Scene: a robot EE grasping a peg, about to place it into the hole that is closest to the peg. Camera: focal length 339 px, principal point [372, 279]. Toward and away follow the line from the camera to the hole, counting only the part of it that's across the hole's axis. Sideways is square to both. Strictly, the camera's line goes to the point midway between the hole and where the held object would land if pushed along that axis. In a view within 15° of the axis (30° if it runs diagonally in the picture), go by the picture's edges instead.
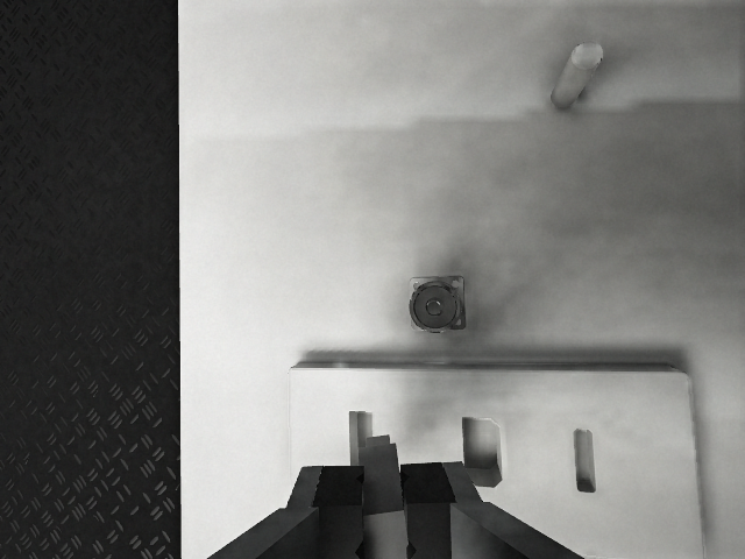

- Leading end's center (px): [382, 469]
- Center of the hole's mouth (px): [361, 444]
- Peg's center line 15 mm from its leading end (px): [383, 503]
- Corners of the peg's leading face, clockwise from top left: [366, 437], [389, 434], [398, 500], [374, 504]
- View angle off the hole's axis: 27°
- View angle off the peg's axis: 28°
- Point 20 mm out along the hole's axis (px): [342, 476]
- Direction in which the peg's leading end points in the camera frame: [0.00, 0.03, 1.00]
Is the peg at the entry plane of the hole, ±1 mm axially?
No
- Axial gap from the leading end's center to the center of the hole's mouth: 14 mm
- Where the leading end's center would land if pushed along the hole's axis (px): [390, 446]
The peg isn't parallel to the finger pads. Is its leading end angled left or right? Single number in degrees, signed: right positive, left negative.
0
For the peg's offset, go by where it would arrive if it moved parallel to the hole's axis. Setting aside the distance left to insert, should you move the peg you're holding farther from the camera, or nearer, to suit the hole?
Farther
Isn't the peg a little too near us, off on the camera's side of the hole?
Yes
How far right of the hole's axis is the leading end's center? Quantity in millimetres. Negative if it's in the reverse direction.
9
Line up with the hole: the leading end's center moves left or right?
Left
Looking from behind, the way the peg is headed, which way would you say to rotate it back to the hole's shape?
Clockwise.
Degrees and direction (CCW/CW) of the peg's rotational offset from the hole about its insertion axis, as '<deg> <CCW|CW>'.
6 CCW
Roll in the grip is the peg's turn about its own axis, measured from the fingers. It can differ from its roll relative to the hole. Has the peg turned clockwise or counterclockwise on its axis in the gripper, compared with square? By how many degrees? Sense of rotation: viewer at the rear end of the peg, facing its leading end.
Counterclockwise, 6°
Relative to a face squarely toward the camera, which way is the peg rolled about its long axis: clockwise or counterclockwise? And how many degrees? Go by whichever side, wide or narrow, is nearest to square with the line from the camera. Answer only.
Counterclockwise, 5°
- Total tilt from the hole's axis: 12°
